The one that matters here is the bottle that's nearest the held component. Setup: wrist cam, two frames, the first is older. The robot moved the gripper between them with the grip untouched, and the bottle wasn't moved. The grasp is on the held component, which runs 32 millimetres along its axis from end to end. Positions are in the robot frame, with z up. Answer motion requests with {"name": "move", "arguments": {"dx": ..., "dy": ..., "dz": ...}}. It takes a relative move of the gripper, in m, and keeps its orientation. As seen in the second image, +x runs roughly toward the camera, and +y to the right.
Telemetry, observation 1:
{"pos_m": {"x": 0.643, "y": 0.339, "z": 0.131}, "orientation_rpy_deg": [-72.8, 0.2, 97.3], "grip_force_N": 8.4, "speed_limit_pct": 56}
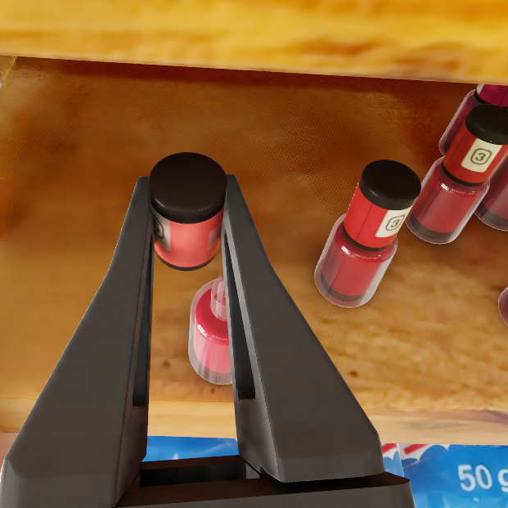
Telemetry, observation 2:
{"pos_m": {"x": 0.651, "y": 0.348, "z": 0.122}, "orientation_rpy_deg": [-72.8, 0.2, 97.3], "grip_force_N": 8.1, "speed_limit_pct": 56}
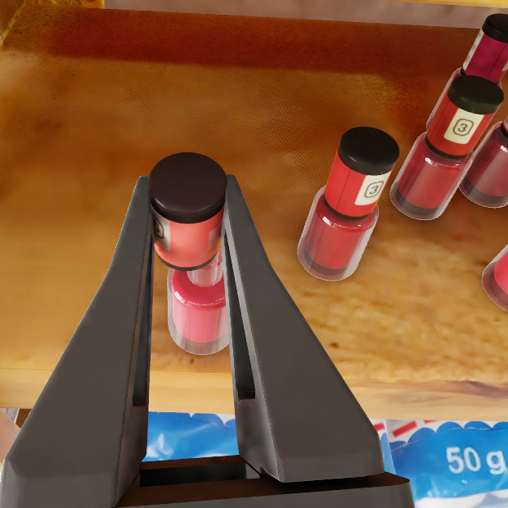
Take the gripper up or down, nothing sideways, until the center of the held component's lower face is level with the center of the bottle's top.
{"name": "move", "arguments": {"dx": 0.000, "dy": 0.000, "dz": -0.010}}
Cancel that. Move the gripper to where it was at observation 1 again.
{"name": "move", "arguments": {"dx": -0.008, "dy": -0.009, "dz": 0.009}}
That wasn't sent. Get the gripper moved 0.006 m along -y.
{"name": "move", "arguments": {"dx": 0.000, "dy": -0.006, "dz": 0.000}}
